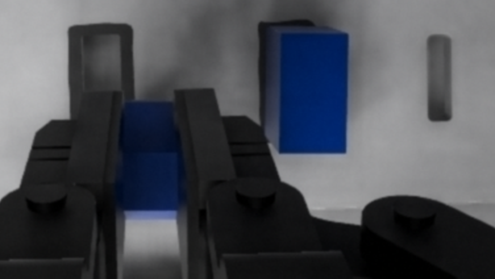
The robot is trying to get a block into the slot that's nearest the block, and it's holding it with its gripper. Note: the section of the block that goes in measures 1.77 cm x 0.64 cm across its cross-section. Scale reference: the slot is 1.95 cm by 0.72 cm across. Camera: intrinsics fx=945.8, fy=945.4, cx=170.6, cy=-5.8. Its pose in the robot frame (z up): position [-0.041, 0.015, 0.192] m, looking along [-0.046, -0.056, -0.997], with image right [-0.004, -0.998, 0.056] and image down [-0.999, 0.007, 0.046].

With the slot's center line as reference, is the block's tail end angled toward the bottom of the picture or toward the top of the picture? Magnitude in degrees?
0°
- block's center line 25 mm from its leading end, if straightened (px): [153, 179]
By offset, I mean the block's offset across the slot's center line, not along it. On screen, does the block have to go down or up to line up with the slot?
Up
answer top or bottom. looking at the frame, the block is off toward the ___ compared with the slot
bottom
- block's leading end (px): [148, 147]
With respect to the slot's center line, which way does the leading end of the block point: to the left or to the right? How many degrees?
right, 1°
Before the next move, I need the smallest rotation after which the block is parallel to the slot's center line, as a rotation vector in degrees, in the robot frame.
[1, 0, 0]
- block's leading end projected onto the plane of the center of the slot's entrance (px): [148, 144]
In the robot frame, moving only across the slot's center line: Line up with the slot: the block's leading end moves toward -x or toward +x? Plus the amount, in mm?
+x, 11.1 mm
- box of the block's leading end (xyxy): [131, 99, 166, 194]
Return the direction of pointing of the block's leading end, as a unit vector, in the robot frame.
[0.01, -0.02, -1.00]
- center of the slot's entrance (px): [101, 86]
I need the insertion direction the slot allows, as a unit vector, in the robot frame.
[0.00, 0.00, -1.00]
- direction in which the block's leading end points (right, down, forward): [-0.03, -0.05, 1.00]
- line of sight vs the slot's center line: 8°
